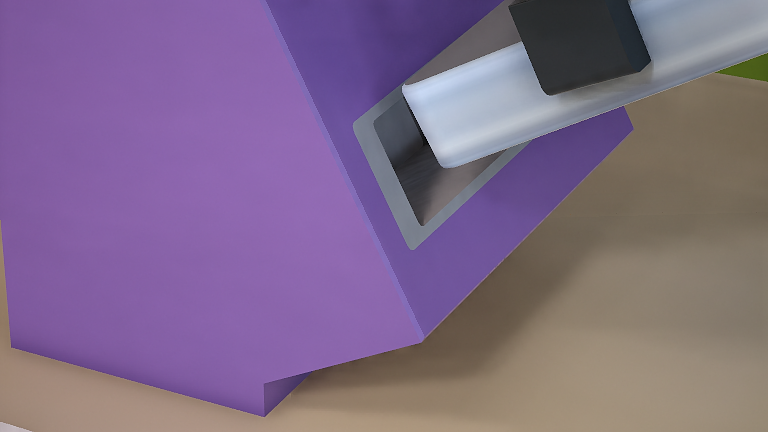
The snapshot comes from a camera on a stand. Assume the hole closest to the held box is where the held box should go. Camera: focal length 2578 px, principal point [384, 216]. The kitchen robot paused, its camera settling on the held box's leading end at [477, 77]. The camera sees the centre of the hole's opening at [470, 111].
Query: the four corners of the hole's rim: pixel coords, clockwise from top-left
[371, 122], [515, 5], [558, 102], [421, 228]
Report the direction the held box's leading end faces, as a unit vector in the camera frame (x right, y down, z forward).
[-0.77, 0.28, 0.58]
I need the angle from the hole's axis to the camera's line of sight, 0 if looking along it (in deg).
58°
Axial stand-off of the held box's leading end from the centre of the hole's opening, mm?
7.3 mm
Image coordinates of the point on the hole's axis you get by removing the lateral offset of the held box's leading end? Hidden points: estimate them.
[500, 102]
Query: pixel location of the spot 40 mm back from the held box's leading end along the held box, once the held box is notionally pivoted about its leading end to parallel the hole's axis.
[653, 19]
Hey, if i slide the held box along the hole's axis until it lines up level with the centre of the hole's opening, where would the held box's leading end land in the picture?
[447, 87]
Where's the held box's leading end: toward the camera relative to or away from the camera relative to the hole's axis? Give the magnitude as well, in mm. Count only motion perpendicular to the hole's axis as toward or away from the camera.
toward, 5.2 mm
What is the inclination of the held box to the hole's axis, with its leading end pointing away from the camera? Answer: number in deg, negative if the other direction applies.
1
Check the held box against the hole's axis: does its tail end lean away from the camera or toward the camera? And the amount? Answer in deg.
toward, 1°
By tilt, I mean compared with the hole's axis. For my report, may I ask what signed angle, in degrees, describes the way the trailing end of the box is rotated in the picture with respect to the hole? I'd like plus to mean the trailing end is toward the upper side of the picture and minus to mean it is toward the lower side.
+3°
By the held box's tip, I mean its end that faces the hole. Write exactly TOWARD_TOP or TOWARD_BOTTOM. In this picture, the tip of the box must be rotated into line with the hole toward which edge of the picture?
TOWARD_TOP
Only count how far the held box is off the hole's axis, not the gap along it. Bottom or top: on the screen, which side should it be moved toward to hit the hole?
bottom
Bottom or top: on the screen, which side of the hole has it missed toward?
top
